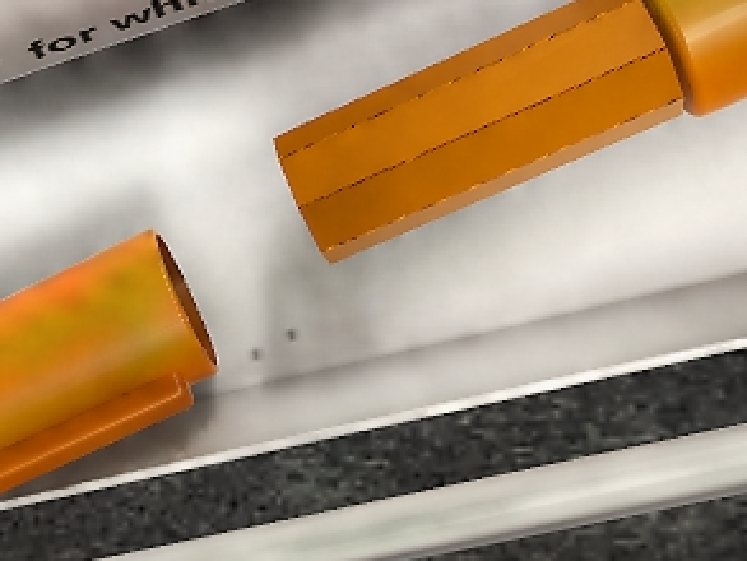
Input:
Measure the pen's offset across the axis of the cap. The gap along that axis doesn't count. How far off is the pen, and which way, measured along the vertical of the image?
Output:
4.2 mm toward the top
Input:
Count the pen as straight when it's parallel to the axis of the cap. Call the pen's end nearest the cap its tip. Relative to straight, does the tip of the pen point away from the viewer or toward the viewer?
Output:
away
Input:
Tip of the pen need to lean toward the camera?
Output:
Yes
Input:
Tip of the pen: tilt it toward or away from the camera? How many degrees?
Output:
Toward, 6.0°
